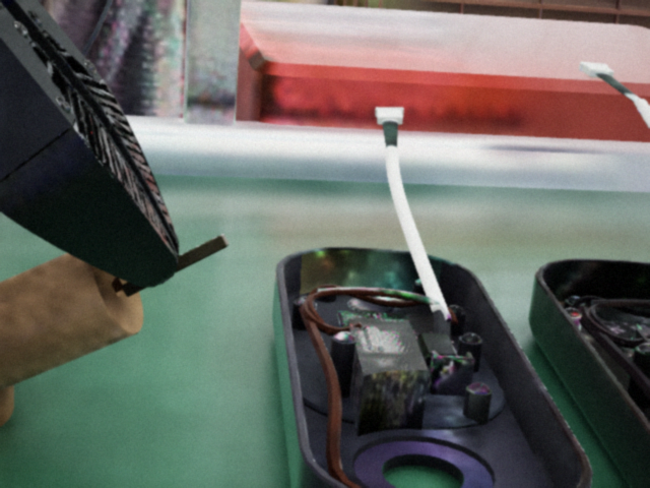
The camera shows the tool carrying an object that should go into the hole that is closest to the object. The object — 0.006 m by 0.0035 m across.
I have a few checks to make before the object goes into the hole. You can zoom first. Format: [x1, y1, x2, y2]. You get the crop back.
[80, 220, 250, 390]
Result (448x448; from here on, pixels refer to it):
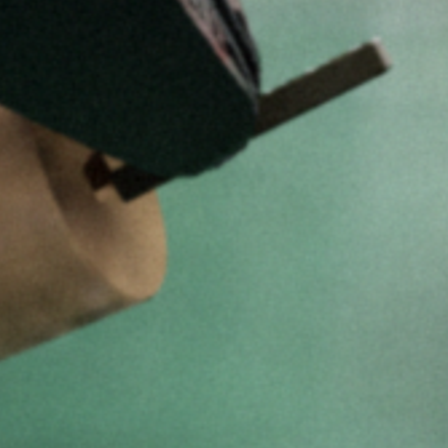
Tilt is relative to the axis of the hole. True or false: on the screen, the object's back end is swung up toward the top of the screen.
True
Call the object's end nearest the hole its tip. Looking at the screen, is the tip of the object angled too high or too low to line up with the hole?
Too low
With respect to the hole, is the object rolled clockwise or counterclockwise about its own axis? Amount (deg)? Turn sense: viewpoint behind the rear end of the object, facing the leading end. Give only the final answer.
11° clockwise
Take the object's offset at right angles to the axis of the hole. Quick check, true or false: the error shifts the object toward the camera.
True
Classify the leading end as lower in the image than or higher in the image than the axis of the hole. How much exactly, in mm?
2 mm lower
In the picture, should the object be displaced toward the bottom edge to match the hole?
No
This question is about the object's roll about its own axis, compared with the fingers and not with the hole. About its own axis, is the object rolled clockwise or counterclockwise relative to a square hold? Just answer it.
clockwise
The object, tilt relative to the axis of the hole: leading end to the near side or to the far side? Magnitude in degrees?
8° to the near side
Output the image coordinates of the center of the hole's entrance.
[99, 175]
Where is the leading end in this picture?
[120, 185]
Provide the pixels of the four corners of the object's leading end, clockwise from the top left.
[106, 174], [118, 166], [133, 196], [122, 204]
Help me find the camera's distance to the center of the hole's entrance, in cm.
32.4 cm
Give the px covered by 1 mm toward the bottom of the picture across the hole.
9.7
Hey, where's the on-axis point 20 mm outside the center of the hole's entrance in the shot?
[271, 102]
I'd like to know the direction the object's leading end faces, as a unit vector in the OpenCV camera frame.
[-0.89, 0.45, 0.07]
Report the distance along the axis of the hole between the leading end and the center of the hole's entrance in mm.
3 mm
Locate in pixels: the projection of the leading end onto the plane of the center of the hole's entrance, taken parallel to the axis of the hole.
[94, 196]
